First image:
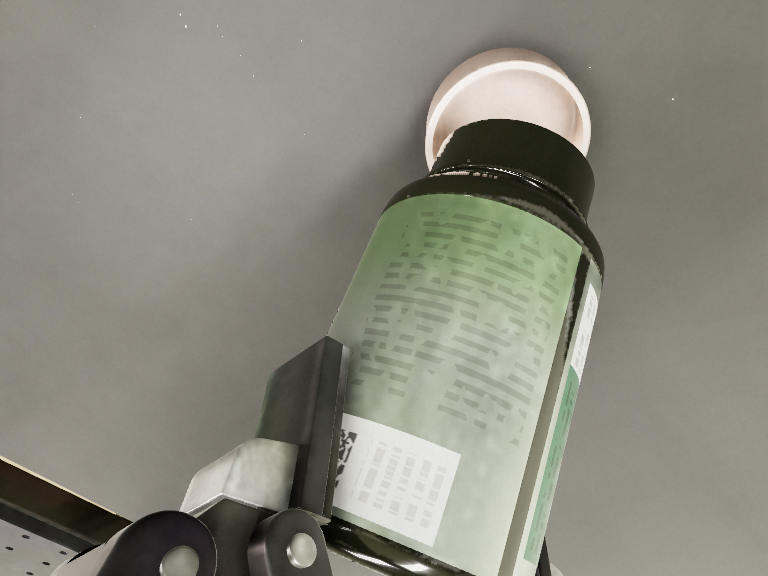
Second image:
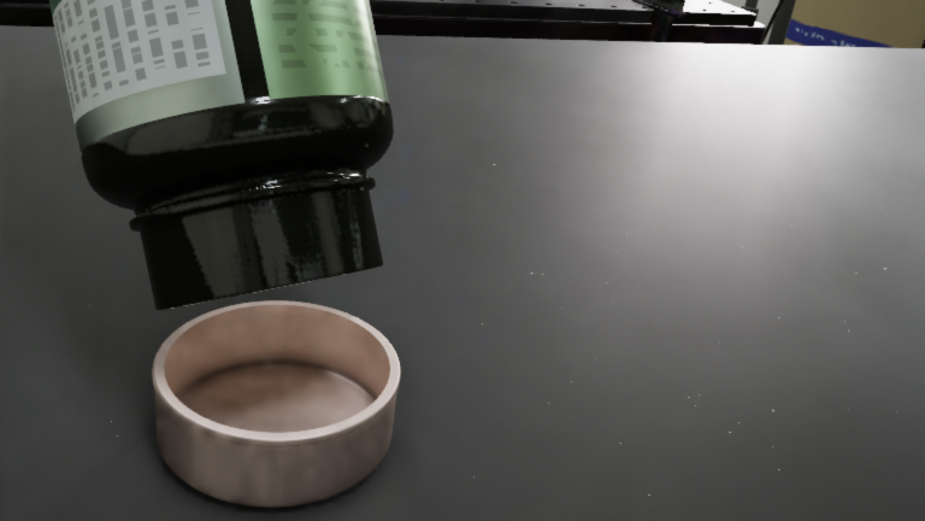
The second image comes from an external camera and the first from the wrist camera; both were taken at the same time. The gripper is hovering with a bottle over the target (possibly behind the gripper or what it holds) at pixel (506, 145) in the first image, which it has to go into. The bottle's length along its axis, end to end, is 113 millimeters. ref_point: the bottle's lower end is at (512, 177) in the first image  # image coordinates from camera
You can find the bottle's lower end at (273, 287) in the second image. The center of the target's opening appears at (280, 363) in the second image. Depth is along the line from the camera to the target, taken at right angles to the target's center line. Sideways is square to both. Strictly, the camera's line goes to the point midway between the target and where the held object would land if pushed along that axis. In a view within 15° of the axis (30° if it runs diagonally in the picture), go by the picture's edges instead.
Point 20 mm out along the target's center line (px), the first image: (514, 172)
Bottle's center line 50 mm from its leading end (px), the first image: (463, 319)
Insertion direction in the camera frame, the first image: [0.06, -0.62, 0.78]
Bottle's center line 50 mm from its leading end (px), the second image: (226, 55)
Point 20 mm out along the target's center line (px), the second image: (281, 284)
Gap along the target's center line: 18.7 mm
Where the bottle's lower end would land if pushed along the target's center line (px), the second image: (272, 360)
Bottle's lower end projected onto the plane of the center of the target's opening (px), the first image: (505, 151)
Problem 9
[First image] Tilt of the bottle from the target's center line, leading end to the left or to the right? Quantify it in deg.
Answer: Right, 26.6 deg
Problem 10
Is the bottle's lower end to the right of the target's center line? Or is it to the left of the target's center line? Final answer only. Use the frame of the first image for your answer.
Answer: Left
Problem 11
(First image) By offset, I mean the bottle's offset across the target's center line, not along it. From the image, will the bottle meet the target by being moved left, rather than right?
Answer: No
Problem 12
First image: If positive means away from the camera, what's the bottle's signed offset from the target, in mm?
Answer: +1.9 mm
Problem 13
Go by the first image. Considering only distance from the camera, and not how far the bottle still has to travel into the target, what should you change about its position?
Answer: Move it closer to the camera
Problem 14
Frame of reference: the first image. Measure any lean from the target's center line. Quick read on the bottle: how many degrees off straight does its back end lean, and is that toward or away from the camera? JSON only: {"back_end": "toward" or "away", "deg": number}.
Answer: {"back_end": "away", "deg": 17.6}
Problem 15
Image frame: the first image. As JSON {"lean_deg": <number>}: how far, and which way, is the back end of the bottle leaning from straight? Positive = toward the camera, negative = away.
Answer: {"lean_deg": -17.6}
